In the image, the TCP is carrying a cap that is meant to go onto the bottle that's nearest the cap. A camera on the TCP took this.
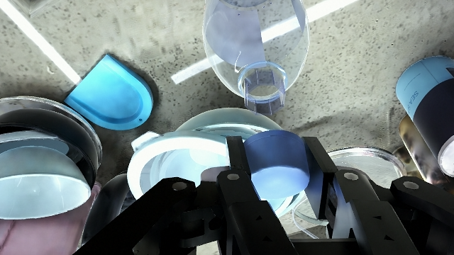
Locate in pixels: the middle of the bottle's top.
(265, 100)

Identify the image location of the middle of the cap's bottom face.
(272, 149)

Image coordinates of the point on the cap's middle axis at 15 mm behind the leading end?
(275, 177)

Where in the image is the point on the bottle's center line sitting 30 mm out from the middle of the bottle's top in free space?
(270, 134)

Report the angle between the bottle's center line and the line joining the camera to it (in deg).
37 degrees

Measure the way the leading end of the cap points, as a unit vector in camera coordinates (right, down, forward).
[-0.02, -0.77, 0.63]

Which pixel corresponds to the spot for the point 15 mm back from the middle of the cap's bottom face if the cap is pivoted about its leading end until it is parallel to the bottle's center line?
(275, 173)

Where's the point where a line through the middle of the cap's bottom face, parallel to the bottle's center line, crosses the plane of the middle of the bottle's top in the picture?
(263, 90)

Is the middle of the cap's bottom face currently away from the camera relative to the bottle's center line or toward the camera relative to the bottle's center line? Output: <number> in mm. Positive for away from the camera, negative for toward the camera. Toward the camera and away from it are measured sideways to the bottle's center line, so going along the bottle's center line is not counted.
-7

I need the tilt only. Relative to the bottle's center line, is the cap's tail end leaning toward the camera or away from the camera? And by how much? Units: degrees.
away, 10 degrees

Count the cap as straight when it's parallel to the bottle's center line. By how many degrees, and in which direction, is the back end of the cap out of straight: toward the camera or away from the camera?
10°, away from the camera

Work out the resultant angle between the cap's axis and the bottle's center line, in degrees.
10 degrees
